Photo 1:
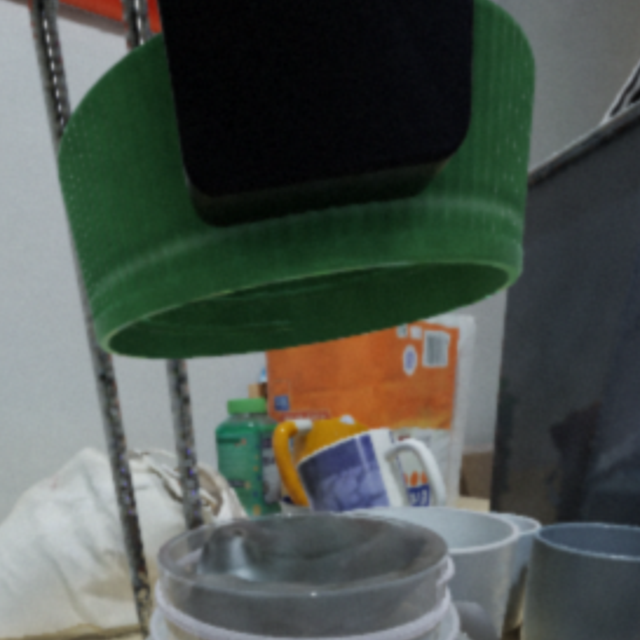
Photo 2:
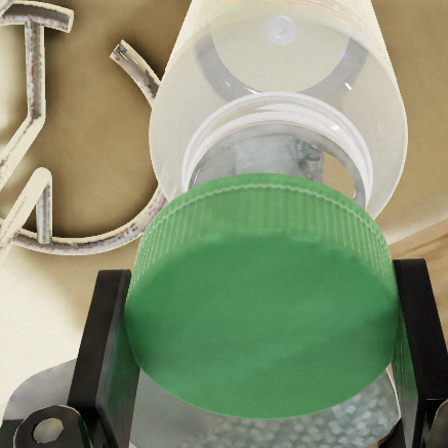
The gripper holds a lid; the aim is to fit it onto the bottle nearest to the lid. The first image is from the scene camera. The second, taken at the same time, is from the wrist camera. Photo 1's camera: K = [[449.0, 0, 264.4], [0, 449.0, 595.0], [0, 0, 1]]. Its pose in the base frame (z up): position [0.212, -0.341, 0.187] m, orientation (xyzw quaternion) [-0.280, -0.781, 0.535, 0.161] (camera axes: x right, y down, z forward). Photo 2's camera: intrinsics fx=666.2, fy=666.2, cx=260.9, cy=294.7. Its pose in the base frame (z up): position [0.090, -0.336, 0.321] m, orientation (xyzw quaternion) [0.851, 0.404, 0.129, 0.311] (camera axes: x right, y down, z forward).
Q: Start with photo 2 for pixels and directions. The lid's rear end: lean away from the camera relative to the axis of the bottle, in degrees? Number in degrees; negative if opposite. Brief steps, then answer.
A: Leading end at (263, 279)
10 mm back along its center line: (262, 310)
If it were straight, that would be at (262, 307)
The difference has a component of 2.8 px away from the camera
At about 3.46 px/mm, that's 2.8 / 3.46 = 0.8 mm
Its rear end leans asin(0.8 / 10) = 5° that way, so its leading end points towards the camera
=> 5
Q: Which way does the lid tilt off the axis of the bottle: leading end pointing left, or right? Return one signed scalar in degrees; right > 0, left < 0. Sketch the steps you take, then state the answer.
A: Leading end at (263, 279)
10 mm back along its center line: (262, 310)
If it were straight, that would be at (262, 307)
The difference has a component of 0.8 px right
At about 4.55 px/mm, that's 0.8 / 4.55 = 0.2 mm
Its rear end leans asin(0.2 / 10) = 1° that way, so its leading end points left
=> -1
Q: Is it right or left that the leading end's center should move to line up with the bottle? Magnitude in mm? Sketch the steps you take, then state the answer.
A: Leading end at (263, 279), bottle at (275, 206)
Gap along the axis ≈ 32.9 mm
Pushed straight on, it lands at (267, 204)
Its miss has a component of 9.0 px left
Scale that way ≈ 3.71 px/mm
Offset = 9.0 / 3.71 = 2.4 mm
=> 2.4 mm right
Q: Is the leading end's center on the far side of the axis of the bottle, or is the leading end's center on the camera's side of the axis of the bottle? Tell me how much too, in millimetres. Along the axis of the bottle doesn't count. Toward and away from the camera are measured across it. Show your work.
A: Photo 2: leading end at (263, 279), bottle at (275, 206)
Photo 1: leading end at (298, 325), bottle at (298, 540)
Let g be the gap along the axis, d the offset away from photo 2's camera, and s the offset to the right in photo 2
s ≈ -2.4 mm
In photo 2 it looks 16.7 mm out along the axis: 0.53 g + 0.85 d + 0.01 s = 16.7
In photo 1 it looks 32.3 mm out along the axis: 0.96 g - 0.26 s = 32.3
Solving: g = 33.0 mm, d = -0.9 mm
=> 0.9 mm to the camera's side
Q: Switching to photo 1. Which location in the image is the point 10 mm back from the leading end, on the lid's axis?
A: (291, 244)
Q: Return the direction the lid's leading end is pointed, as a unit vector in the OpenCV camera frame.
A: [0.13, 0.91, 0.38]
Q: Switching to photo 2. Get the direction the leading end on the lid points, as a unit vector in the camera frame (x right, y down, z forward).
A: [0.02, -0.69, 0.72]
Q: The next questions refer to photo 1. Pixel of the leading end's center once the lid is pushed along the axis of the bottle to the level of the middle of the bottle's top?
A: (302, 537)
